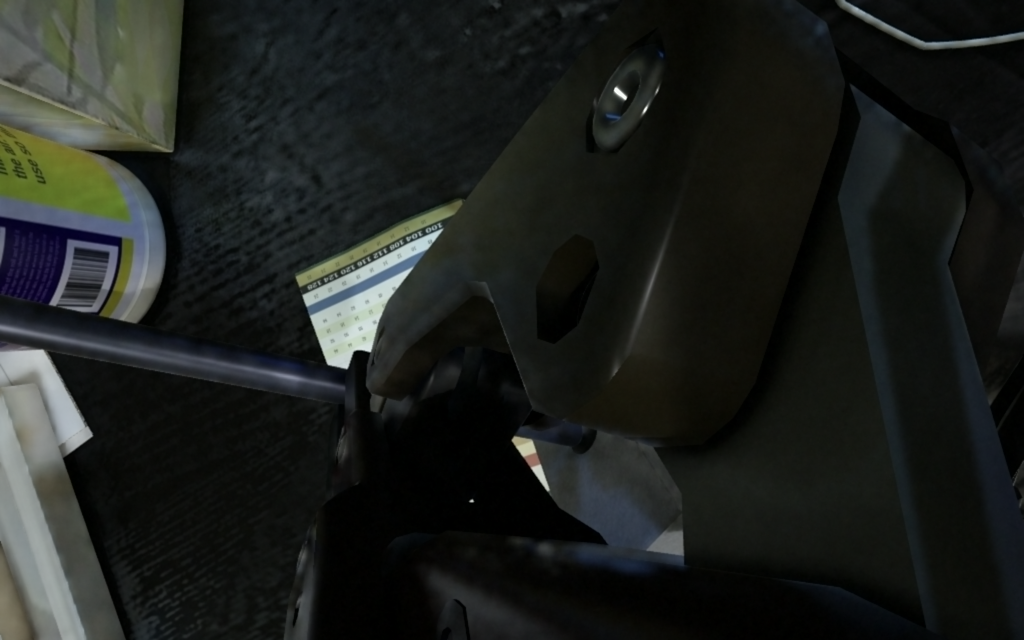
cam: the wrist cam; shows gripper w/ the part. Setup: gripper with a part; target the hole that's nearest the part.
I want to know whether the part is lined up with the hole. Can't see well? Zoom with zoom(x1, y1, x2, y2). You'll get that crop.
zoom(530, 390, 630, 490)
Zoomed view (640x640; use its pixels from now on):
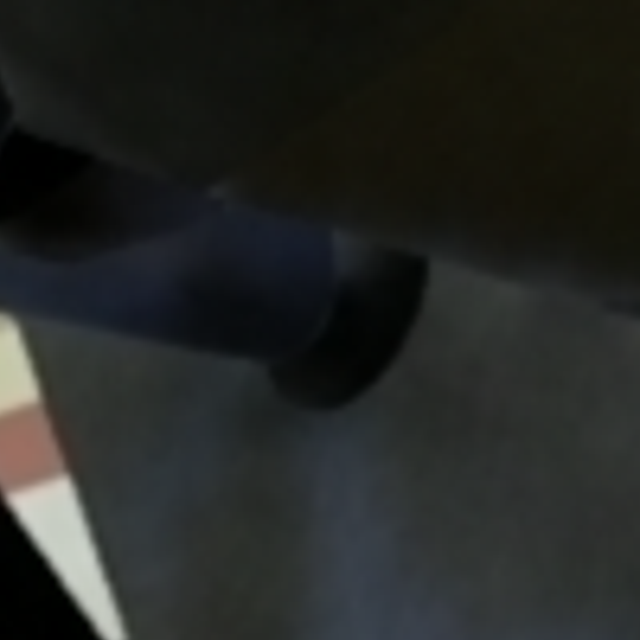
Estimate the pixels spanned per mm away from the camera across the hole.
13.3
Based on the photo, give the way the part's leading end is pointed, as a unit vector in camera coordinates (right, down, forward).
[0.87, 0.26, 0.42]
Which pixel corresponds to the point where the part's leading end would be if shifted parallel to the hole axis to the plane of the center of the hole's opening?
(345, 300)
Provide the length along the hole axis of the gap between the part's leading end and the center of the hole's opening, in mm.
3 mm
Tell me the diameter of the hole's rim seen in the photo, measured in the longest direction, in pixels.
241 px
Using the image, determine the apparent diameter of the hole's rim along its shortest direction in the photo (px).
144 px
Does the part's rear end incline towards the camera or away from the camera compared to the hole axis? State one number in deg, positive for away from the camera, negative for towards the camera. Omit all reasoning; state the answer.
-1
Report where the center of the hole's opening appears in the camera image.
(344, 295)
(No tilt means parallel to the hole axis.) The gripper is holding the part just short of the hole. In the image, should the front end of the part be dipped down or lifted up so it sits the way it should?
down
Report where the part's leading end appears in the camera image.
(293, 274)
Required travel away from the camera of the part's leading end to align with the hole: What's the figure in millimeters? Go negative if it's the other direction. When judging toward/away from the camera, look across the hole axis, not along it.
0
